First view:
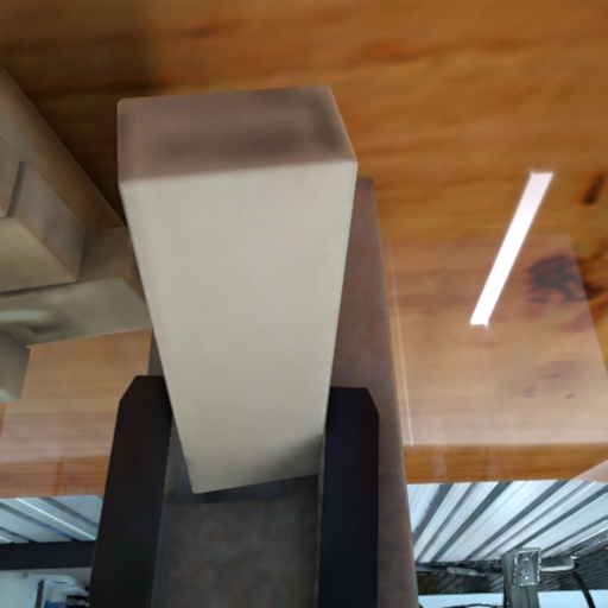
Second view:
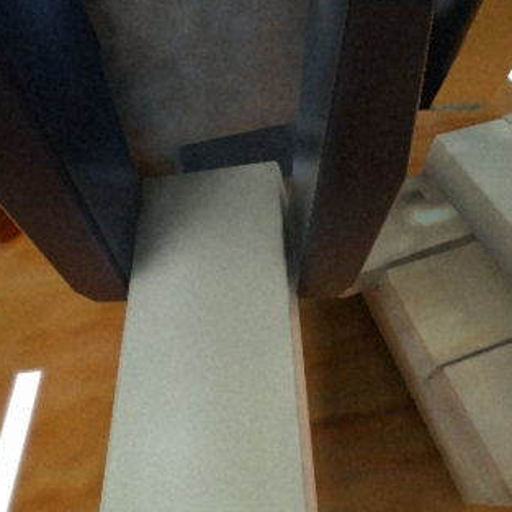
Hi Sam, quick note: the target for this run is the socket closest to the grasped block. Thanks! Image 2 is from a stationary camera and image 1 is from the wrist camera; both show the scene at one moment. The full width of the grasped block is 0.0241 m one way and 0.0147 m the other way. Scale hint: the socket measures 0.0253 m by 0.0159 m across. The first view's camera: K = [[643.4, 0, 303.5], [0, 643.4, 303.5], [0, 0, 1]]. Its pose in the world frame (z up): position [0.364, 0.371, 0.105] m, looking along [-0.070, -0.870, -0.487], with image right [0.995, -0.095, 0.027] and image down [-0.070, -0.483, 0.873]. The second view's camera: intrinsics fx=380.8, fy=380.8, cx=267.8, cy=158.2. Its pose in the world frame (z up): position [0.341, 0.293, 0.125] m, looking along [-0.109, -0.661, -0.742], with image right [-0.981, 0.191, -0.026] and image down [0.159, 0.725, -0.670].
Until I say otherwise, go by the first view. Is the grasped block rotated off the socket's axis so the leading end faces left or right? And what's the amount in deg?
left, 12.2°
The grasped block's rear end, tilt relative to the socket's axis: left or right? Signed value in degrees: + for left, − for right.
-12.2
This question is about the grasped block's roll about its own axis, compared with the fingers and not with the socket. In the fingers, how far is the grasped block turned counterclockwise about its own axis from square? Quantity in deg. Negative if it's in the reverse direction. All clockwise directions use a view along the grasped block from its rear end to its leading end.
10.3
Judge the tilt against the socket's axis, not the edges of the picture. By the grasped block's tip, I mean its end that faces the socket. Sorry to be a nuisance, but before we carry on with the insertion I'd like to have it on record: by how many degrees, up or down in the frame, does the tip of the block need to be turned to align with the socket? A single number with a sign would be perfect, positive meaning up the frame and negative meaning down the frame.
+10.1°
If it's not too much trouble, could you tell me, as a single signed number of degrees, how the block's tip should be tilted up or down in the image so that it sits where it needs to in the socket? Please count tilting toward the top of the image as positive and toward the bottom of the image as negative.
+10.1°
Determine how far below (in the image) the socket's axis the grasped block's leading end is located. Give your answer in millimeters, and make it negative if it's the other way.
-1
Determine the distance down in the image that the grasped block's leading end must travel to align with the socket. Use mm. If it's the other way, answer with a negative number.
1
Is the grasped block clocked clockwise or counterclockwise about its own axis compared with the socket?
counterclockwise
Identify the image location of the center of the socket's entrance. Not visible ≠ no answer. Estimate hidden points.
(229, 461)
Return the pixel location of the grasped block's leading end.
(251, 449)
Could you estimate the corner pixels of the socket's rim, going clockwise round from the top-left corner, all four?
(173, 428), (290, 418), (292, 497), (167, 506)
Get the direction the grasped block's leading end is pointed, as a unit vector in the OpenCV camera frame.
[-0.04, 0.63, 0.78]
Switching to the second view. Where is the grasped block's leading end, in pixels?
(220, 187)
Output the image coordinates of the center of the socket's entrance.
(243, 162)
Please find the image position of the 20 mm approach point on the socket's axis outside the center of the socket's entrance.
(271, 250)
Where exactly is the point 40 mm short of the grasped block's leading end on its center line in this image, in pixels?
(217, 454)
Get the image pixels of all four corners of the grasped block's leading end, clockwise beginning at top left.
(142, 177), (277, 159), (288, 196), (173, 211)
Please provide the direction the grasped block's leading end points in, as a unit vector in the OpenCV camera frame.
[-0.06, -0.84, 0.53]
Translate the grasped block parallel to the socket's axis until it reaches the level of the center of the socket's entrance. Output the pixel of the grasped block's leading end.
(216, 171)
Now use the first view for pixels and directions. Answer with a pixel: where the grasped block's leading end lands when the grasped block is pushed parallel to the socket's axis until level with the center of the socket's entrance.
(256, 455)
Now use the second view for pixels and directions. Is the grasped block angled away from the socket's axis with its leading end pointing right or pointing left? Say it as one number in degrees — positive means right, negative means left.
13.2
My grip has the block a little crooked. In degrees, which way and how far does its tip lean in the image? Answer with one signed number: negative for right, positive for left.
-13.2°
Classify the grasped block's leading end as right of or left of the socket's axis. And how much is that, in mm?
left, 6 mm
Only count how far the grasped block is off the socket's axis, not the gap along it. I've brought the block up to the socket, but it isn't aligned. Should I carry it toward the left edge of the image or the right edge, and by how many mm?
The right edge, 6 mm
